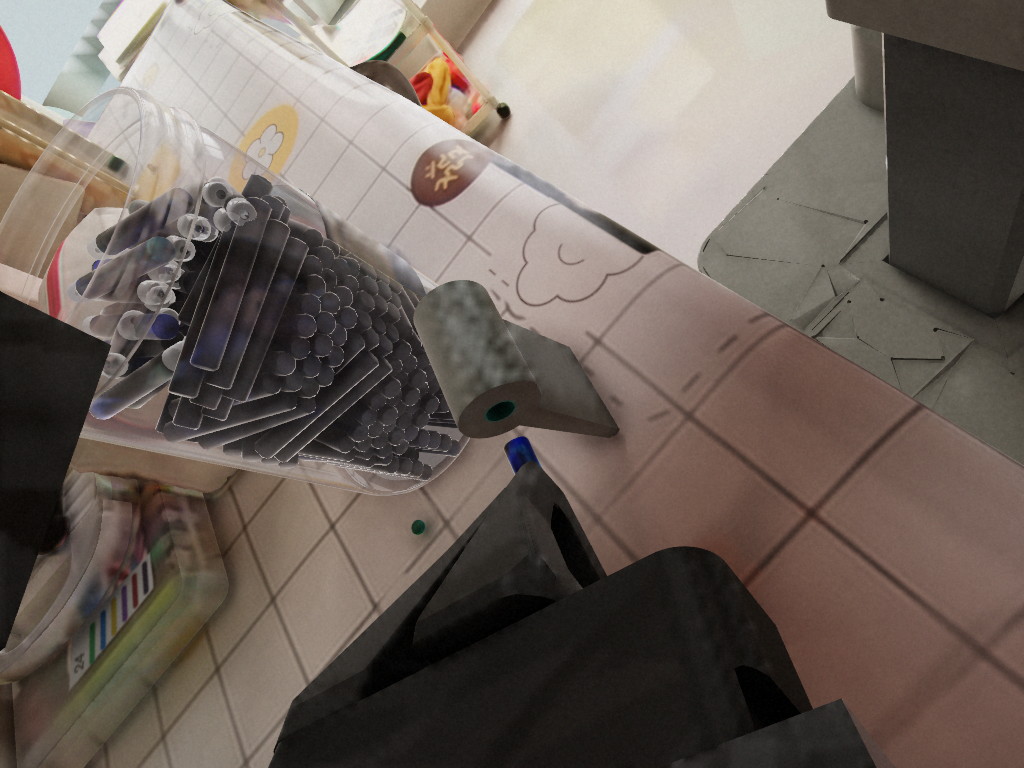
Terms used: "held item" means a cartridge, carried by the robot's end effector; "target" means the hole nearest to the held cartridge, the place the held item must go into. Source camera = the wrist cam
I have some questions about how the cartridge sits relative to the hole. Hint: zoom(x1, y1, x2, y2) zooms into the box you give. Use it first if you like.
zoom(440, 370, 560, 490)
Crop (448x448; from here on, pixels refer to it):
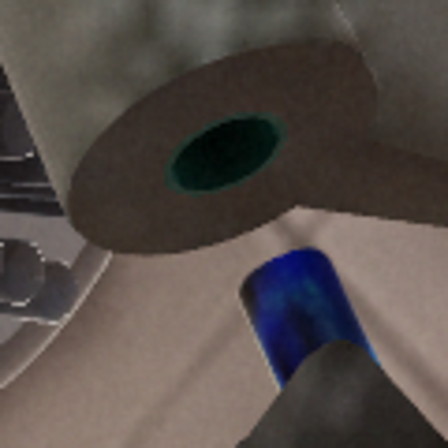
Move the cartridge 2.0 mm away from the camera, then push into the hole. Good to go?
No. Tilt the cartridge's back end 8.6 degrees toward the camera, pivoting on its leading end. Then make that move, and push it straight in.
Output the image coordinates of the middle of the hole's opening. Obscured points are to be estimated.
[225, 154]
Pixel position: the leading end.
[279, 269]
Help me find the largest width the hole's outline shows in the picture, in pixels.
114 px
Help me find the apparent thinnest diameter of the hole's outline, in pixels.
58 px
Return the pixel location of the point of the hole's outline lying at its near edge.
[212, 127]
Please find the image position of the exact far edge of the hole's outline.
[238, 181]
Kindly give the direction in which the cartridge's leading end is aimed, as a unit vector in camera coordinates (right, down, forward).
[-0.40, -0.82, 0.41]
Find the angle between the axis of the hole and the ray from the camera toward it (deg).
59.3 degrees
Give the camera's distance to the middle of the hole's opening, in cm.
16.9 cm
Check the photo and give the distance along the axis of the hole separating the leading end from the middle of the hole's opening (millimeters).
12.1 mm
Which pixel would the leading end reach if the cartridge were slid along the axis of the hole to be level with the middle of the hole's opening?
[219, 143]
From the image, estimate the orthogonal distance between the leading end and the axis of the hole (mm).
2.0 mm
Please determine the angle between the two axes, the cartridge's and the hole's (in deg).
8.7 degrees
